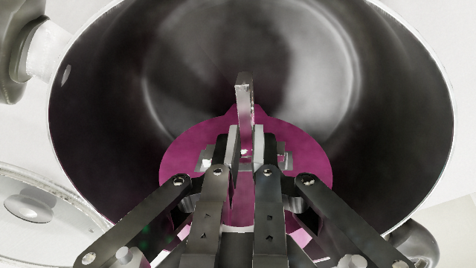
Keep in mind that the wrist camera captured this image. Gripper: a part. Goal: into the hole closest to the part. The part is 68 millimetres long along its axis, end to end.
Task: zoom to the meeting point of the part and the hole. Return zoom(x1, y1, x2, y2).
zoom(190, 30, 370, 210)
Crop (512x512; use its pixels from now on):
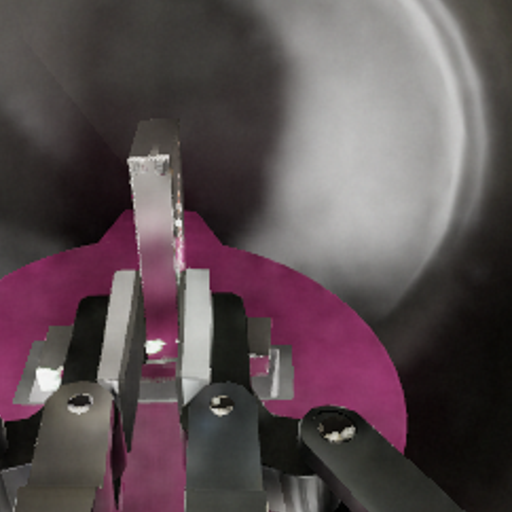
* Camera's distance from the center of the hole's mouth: 19.3 cm
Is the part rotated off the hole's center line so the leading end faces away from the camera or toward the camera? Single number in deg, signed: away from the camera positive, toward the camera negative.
6
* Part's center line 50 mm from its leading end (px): (140, 210)
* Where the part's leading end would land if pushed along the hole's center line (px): (157, 373)
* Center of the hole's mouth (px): (158, 374)
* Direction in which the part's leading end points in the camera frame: [0.09, 0.70, 0.71]
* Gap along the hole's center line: 3 mm
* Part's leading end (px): (157, 364)
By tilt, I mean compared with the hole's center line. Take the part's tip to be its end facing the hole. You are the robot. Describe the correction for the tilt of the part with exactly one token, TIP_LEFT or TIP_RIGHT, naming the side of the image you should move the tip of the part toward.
TIP_LEFT
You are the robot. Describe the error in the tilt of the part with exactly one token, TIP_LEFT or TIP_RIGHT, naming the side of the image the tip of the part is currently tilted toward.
TIP_RIGHT
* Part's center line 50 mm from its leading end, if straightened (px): (161, 194)
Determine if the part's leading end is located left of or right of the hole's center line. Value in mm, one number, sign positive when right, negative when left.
0
